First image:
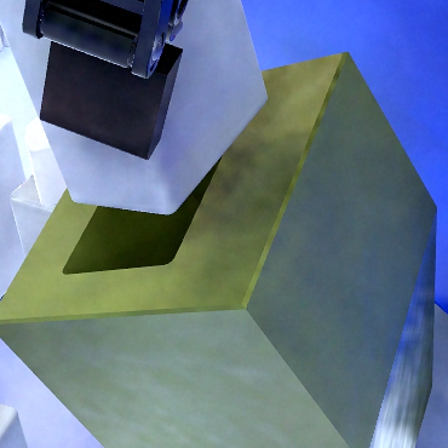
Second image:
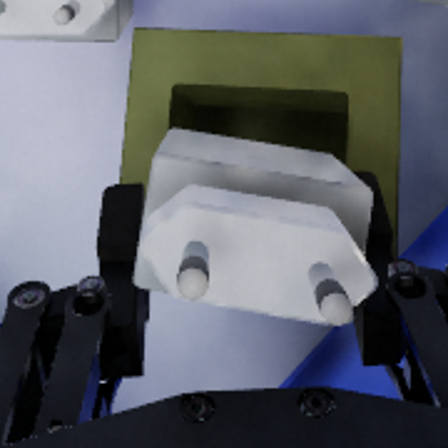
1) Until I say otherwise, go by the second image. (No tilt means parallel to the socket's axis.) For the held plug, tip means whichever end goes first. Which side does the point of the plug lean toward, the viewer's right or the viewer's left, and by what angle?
The viewer's left, 8°

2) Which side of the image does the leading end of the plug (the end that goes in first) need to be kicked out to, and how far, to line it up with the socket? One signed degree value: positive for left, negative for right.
-8°

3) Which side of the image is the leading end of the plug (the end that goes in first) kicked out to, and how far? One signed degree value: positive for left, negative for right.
8°

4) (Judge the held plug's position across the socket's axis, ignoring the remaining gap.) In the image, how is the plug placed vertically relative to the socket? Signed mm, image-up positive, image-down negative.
-11.0 mm

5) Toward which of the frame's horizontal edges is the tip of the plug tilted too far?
Toward the top edge

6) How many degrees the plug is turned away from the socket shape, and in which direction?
6° clockwise

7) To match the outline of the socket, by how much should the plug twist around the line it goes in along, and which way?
Anticlockwise, 6°.

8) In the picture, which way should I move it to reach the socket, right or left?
right

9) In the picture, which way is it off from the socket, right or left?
left
